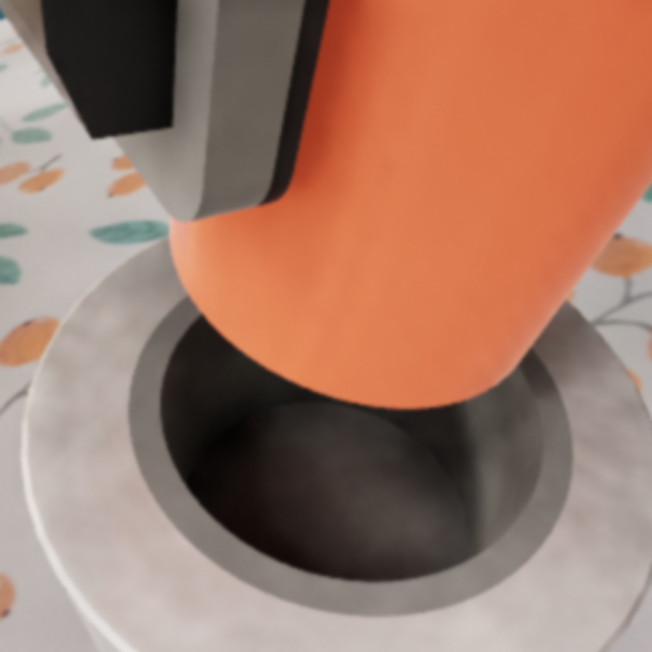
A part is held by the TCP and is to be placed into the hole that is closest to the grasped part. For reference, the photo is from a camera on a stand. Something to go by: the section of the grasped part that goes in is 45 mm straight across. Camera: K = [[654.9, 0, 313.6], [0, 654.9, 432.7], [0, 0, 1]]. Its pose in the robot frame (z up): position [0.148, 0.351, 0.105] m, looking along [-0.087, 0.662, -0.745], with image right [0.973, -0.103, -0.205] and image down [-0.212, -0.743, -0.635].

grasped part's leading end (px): (355,264)
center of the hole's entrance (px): (354,400)
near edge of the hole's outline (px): (318,577)
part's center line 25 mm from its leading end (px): (431,53)
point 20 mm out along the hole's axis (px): (384,279)
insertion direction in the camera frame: [-0.10, 0.57, 0.82]
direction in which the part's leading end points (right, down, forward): [-0.22, 0.55, 0.80]
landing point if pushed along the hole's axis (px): (342,333)
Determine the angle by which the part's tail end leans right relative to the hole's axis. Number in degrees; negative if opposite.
+7
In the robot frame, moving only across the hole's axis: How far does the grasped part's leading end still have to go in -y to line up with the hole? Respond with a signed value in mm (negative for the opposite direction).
+11
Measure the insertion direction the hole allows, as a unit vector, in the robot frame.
[-0.29, 0.13, -0.95]
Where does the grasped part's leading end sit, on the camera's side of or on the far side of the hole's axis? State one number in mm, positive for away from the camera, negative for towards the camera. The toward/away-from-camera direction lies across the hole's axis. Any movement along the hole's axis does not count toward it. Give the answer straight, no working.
+11
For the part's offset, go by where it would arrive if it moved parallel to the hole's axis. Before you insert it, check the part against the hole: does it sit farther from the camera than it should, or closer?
Farther
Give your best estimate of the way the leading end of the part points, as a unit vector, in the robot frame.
[-0.40, 0.14, -0.90]
